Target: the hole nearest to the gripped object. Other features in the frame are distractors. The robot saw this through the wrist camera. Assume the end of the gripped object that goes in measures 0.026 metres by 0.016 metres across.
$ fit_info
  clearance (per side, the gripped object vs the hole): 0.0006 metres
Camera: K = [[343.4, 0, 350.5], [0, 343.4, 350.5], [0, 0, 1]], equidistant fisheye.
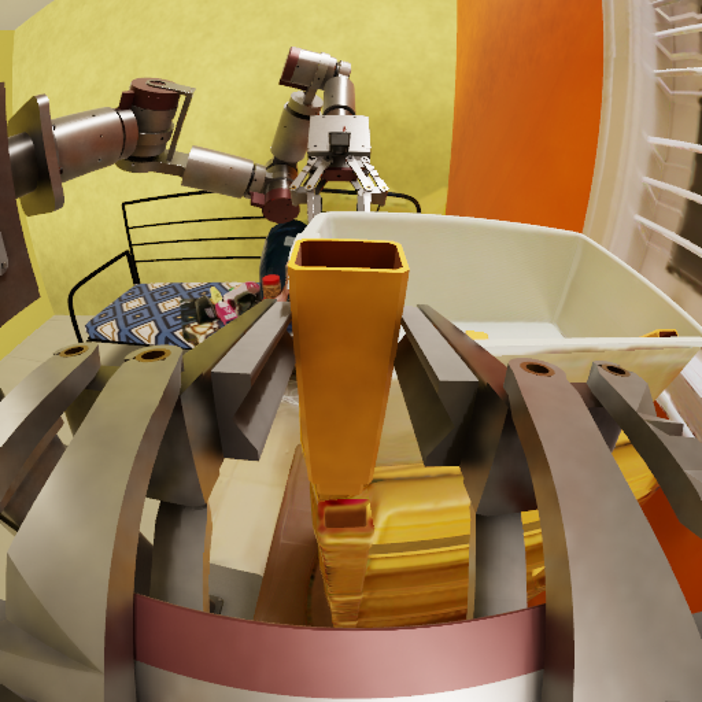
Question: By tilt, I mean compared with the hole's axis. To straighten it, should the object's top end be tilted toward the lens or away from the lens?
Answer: Away from the lens, 7 degrees.

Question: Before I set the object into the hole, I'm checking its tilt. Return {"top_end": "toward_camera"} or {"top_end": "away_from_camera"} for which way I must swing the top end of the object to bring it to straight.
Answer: {"top_end": "away_from_camera"}

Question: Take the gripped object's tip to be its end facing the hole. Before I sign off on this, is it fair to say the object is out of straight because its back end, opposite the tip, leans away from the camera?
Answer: No

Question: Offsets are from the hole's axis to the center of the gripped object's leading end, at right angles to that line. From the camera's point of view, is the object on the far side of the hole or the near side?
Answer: The far side

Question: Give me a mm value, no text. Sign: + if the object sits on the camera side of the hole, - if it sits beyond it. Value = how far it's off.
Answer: -6.7

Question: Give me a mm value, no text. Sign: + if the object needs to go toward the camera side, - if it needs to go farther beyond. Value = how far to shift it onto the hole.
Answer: 6.7

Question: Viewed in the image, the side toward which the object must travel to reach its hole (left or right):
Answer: Right
